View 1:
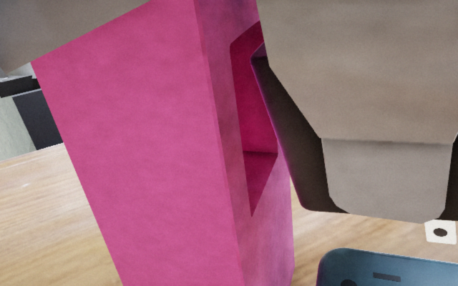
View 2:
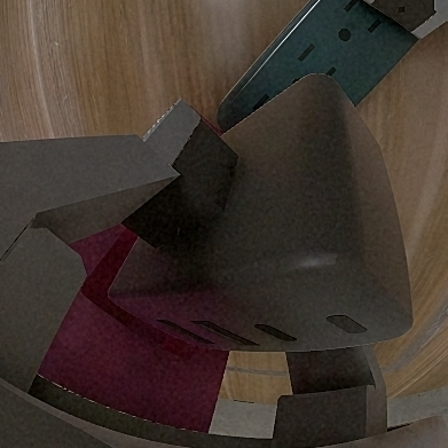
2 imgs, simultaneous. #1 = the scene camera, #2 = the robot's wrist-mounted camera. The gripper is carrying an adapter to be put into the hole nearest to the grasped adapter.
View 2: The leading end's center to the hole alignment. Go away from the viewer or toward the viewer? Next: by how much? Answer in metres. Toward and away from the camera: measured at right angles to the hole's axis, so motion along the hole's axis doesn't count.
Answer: Away, 0.0002 m
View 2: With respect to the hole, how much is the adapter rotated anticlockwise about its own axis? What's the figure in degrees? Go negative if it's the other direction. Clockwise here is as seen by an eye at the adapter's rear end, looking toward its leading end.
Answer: 6
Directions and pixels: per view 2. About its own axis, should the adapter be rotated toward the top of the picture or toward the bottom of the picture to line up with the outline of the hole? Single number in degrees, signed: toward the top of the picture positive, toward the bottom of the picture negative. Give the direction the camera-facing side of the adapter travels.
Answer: 6
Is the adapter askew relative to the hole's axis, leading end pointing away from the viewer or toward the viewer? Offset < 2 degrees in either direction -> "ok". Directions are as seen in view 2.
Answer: Away
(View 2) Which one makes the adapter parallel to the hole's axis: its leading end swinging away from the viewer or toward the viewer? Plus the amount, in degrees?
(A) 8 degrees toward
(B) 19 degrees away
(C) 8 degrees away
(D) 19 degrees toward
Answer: A
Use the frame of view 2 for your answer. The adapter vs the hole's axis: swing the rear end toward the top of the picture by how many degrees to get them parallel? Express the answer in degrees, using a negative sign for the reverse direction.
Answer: 12
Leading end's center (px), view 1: (290, 113)
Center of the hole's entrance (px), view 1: (259, 113)
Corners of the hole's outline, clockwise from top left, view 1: (228, 44), (268, 13), (278, 154), (251, 218)
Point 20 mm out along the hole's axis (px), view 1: (335, 115)
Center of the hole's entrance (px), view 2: (168, 266)
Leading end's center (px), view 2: (183, 256)
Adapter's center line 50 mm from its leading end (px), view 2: (362, 187)
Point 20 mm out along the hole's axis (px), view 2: (208, 235)
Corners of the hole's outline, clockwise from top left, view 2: (156, 189), (227, 246), (190, 362), (77, 291)
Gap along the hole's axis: 0.0083 m
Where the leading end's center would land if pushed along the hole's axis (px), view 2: (168, 267)
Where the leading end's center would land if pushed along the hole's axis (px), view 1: (259, 113)
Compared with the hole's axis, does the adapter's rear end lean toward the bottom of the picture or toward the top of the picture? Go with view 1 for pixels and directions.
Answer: Up
